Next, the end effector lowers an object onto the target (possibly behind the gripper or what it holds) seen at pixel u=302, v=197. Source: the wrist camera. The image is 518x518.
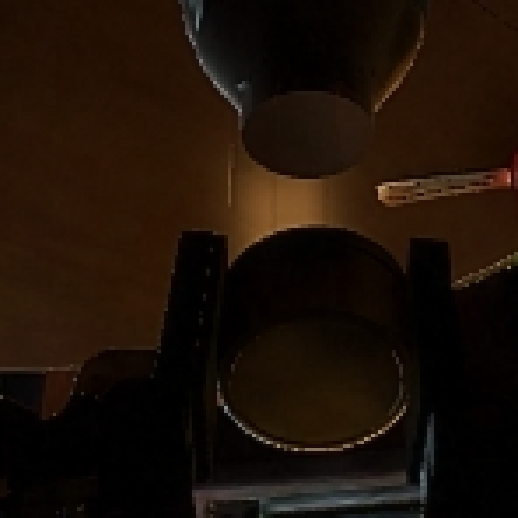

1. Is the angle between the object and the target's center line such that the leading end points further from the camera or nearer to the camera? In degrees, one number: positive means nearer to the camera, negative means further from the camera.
-18
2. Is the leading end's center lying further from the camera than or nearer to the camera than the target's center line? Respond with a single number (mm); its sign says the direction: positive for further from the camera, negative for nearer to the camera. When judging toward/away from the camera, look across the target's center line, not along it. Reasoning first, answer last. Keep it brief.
Leading end at [314, 304], target at [302, 197]
Gap along the axis ≈ 17.5 mm
Pushed straight on, it lands at [313, 222]
Its miss has a component of 25.0 px further from the camera
Scale that way ≈ 3.33 px/mm
Offset = 25.0 / 3.33 = 7.5 mm
So: 7.5
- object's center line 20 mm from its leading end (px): [315, 385]
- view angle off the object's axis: 40°
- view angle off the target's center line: 52°
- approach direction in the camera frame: [-0.01, -0.78, 0.63]
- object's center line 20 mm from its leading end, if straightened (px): [315, 408]
